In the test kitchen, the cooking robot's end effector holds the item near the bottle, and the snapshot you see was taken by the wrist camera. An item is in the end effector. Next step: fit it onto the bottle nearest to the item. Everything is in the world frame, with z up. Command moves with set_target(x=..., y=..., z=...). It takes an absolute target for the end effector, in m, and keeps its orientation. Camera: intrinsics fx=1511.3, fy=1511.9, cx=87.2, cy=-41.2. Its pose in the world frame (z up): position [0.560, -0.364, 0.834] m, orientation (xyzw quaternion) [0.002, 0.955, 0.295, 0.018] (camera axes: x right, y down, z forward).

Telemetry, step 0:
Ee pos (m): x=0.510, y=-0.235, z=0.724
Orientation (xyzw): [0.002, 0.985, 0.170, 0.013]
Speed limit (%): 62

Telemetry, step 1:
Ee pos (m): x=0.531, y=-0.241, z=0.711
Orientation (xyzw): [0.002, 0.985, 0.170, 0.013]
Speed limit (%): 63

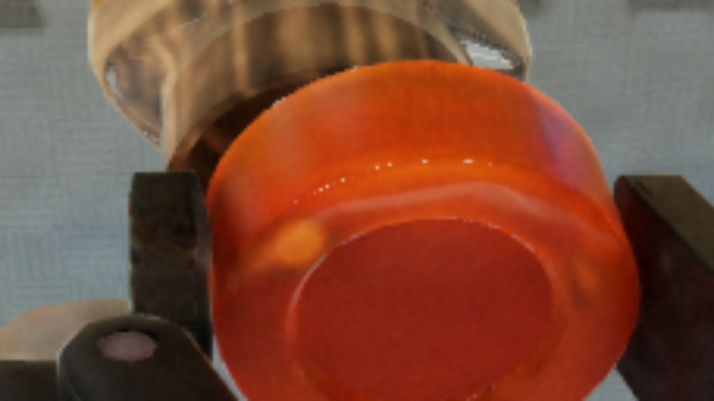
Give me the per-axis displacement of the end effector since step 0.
x=0.021, y=-0.006, z=-0.013

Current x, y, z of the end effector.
x=0.531, y=-0.241, z=0.711
